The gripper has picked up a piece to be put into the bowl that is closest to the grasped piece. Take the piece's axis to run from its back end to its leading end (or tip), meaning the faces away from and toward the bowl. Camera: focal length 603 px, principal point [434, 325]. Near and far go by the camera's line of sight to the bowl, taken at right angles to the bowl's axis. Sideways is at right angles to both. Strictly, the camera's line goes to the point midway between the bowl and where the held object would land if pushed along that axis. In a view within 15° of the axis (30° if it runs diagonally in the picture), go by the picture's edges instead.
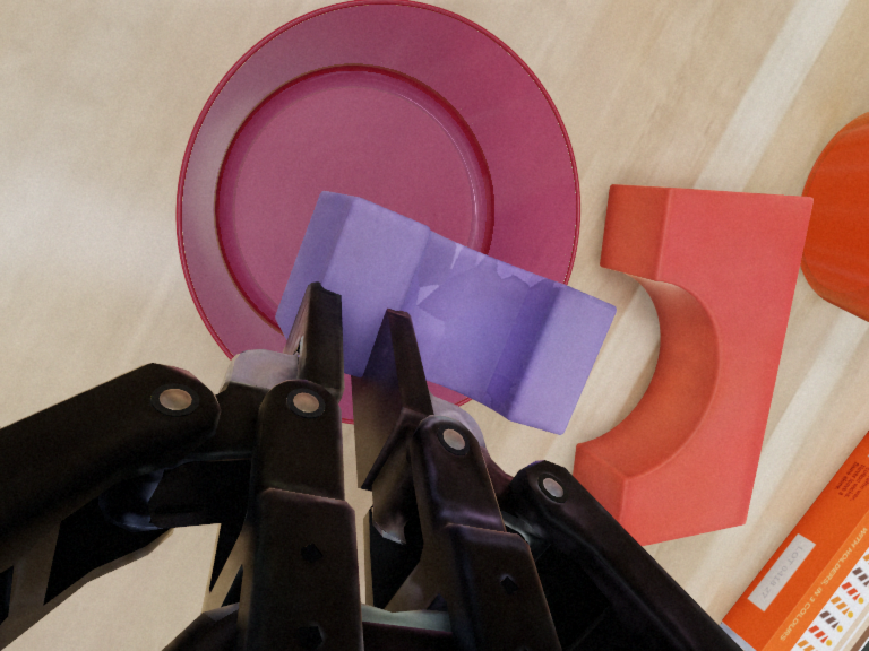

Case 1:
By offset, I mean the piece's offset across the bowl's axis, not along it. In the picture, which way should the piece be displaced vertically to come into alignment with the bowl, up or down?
Up
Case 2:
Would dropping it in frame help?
No
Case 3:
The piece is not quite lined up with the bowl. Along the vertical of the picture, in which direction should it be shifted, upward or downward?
Upward
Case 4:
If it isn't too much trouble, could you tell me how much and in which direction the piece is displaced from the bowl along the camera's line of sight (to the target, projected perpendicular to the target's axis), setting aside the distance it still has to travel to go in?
12.7 mm away from the camera
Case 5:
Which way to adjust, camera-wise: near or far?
Near.
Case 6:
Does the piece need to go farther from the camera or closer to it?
Closer to the camera, by 12.7 mm.
